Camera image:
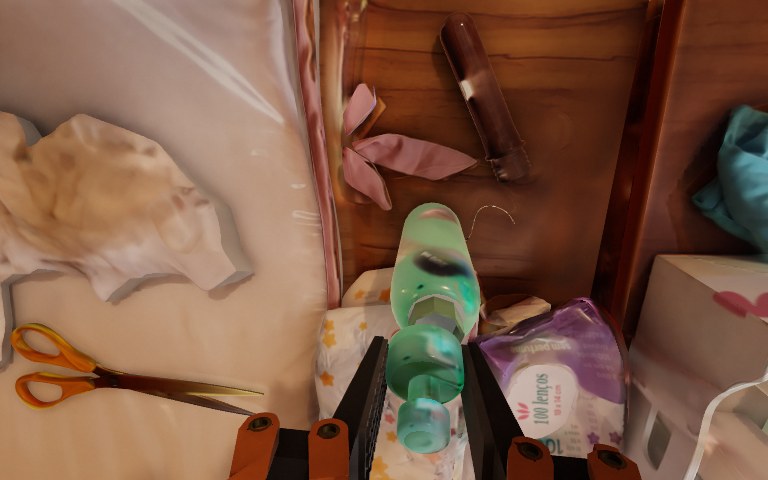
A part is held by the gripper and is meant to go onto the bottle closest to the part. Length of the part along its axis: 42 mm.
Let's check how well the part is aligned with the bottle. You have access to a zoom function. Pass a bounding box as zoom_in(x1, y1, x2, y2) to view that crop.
zoom_in(340, 270, 550, 480)
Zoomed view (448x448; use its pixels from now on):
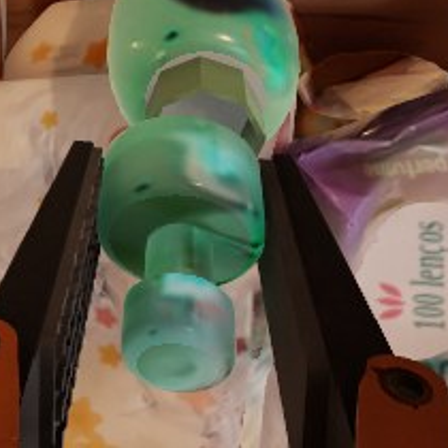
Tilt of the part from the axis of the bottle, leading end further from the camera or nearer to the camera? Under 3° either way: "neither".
Nearer
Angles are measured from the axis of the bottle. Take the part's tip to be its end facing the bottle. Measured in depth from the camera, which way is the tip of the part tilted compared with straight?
Toward the camera
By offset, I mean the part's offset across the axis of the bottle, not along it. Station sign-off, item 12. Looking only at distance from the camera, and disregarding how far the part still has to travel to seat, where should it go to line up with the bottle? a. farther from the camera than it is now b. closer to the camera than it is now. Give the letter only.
a
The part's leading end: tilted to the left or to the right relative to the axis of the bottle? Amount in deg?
1° right
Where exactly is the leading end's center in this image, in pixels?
(180, 171)
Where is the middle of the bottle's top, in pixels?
(204, 139)
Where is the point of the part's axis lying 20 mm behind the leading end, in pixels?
(179, 252)
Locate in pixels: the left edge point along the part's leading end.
(103, 168)
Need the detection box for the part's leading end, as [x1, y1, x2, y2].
[103, 113, 260, 223]
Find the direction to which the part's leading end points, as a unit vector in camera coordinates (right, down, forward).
[0.11, -0.51, 0.85]
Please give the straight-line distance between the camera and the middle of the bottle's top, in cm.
18.0 cm
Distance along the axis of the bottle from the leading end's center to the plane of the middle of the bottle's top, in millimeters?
14.2 mm
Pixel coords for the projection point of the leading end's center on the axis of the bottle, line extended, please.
(206, 179)
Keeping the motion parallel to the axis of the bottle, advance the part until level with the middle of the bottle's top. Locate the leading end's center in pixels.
(181, 132)
